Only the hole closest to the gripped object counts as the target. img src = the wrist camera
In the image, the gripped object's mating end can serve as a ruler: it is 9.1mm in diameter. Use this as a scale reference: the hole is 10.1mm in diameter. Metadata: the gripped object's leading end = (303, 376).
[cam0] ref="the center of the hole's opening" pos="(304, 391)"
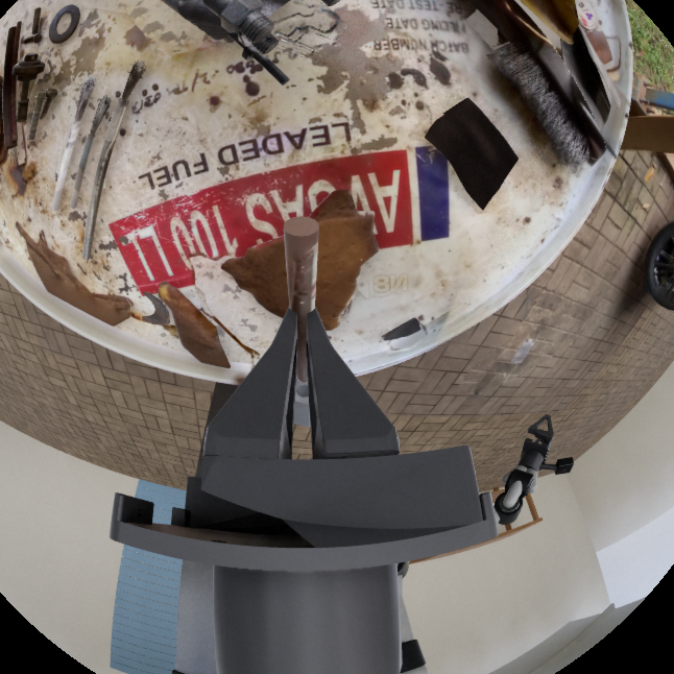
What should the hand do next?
Swing the gripped object's rear end 14 degrees further from the camera, pivoting on its leading end. Then guide it straight in.
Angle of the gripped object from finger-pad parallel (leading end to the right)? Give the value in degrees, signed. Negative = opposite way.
1
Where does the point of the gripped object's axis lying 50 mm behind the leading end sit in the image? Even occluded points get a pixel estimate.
(302, 329)
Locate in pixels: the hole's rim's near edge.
(304, 397)
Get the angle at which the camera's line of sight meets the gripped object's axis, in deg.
27 degrees
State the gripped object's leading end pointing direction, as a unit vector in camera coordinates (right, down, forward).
[-0.05, 0.65, 0.76]
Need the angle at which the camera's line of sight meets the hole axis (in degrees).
38 degrees
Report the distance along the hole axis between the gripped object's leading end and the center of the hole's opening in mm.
13.9 mm
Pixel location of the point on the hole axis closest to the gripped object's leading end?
(303, 377)
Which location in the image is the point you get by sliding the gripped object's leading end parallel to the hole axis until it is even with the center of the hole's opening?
(304, 390)
